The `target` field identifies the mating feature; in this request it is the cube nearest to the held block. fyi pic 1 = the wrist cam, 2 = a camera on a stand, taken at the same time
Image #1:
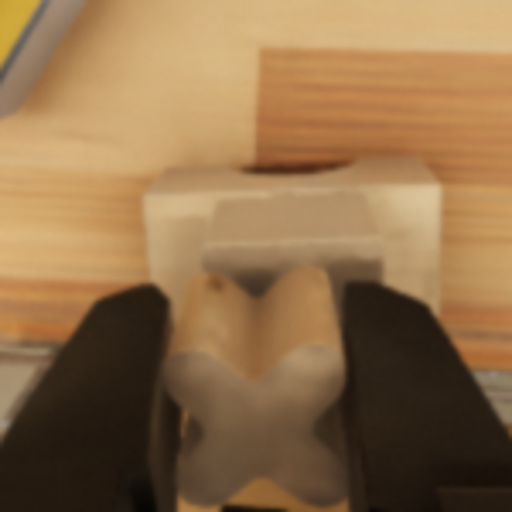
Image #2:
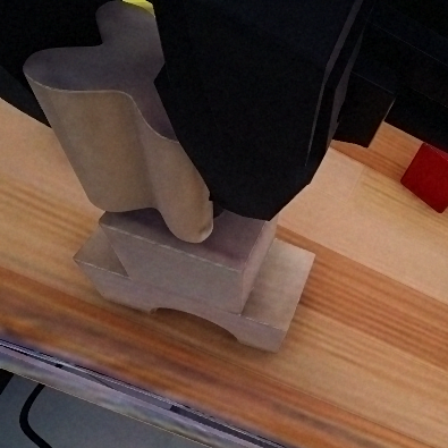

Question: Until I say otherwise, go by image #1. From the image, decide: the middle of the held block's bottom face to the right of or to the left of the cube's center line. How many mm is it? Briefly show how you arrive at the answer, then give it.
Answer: Leading end at (260, 337), cube at (295, 323)
Gap along the axis ≈ 2.5 mm
Pushed straight on, it lands at (260, 330)
Its miss has a component of 33.8 px left
Scale that way ≈ 5.9 px/mm
Offset = 33.8 / 5.9 = 5.7 mm
Answer: left, 5.7 mm

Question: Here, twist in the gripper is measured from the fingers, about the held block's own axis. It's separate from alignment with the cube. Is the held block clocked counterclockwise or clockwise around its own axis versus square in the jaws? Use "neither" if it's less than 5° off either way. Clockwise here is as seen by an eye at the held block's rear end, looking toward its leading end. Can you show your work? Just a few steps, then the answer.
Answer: Across its leading end, its midline runs from (189, 340) to (332, 334)
Square in the fingers, that would run from (189, 338) to (332, 336)
So it's rolled about 2° counterclockwise
Answer: neither

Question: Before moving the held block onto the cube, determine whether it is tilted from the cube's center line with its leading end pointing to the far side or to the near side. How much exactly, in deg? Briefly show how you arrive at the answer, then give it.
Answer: If it were straight, the held block would be seen about 26° from end-on
It's seen about 26° from end-on
Its rear end leans 26 - 26 = 0°
Answer: 0°

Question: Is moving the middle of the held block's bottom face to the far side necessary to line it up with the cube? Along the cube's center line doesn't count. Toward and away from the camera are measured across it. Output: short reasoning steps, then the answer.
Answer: Image #1: leading end at (260, 337), cube at (295, 323)
Image #2: leading end at (172, 184), cube at (202, 198)
Let g be the gap along the axis, d the offset away from image #1's camera, and s the offset to the right in image #1
s ≈ -5.7 mm
In image #1 it looks 2.3 mm out along the axis: 0.42 g + 0.91 d + 0.05 s = 2.3
In image #2 it looks 2.9 mm out along the axis: 0.62 g - 0.66 d - 0.44 s = 2.9
Solving: g = 2.5 mm, d = 1.7 mm
Answer: no

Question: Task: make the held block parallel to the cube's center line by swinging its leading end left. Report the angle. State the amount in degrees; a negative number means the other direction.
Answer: -1

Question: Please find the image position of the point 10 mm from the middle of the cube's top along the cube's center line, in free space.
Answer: (295, 350)

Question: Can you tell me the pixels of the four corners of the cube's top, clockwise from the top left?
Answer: (199, 244), (385, 237), (388, 400), (212, 402)

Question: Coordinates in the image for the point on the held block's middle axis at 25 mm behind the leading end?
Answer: (258, 418)

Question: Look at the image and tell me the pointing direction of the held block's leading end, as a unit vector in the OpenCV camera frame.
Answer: [0.09, -0.27, 0.96]

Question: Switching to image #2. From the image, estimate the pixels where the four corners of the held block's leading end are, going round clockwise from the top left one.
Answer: (145, 127), (247, 169), (202, 248), (78, 203)

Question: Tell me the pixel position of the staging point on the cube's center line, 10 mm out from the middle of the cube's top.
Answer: (199, 167)

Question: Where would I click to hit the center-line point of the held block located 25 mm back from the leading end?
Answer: (155, 82)

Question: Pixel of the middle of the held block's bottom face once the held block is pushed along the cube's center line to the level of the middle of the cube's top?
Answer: (174, 191)
